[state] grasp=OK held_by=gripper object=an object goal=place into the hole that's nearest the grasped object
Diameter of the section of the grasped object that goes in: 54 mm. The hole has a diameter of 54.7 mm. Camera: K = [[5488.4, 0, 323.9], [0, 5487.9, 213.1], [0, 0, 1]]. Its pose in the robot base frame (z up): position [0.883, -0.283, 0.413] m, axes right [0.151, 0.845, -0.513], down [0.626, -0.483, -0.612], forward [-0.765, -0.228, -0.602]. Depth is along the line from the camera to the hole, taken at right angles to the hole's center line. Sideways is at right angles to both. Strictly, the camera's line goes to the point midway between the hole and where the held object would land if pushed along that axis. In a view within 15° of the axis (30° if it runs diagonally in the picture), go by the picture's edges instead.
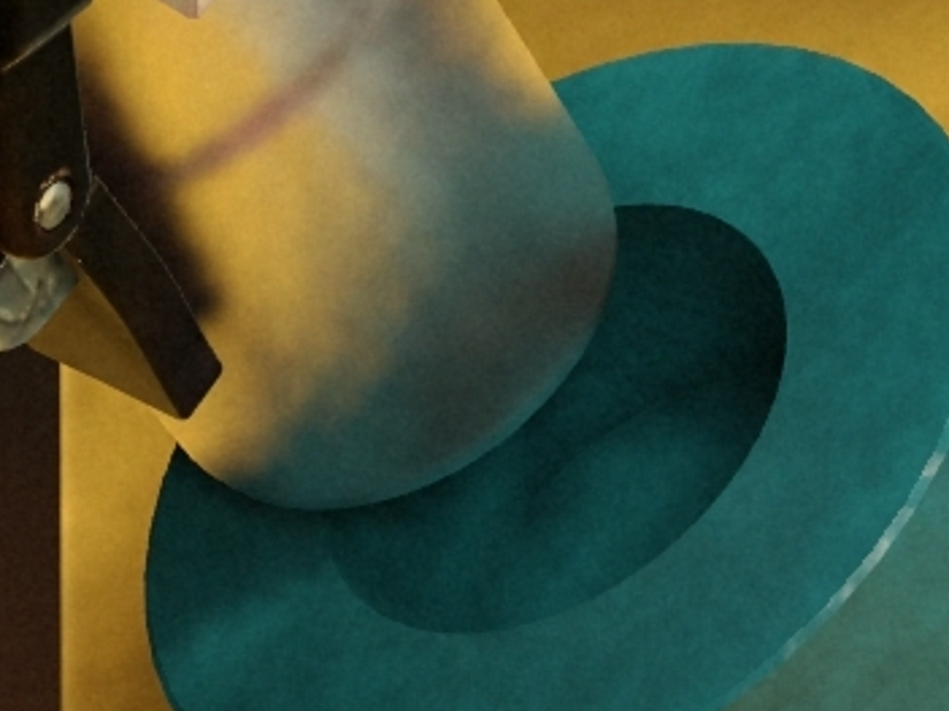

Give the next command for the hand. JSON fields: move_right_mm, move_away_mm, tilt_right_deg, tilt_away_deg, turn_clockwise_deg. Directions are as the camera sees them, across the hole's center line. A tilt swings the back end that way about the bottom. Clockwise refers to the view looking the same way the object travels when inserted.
{"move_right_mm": 5.6, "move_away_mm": -23.4, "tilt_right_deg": -3, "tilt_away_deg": 4, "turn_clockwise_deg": 0}
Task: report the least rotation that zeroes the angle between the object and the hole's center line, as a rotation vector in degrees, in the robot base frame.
[4, -3, 0]
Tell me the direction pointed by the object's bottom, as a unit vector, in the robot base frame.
[-0.05, -0.07, -1.00]
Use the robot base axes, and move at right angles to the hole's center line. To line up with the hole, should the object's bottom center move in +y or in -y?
+y
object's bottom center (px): (407, 326)
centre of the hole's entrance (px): (550, 413)
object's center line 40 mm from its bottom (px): (234, 89)
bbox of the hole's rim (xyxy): [323, 204, 786, 633]
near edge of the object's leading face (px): (508, 450)
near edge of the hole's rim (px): (665, 550)
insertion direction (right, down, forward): [0.51, 0.61, 0.60]
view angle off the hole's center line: 50°
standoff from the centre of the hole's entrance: 2.2 mm
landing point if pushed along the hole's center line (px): (417, 339)
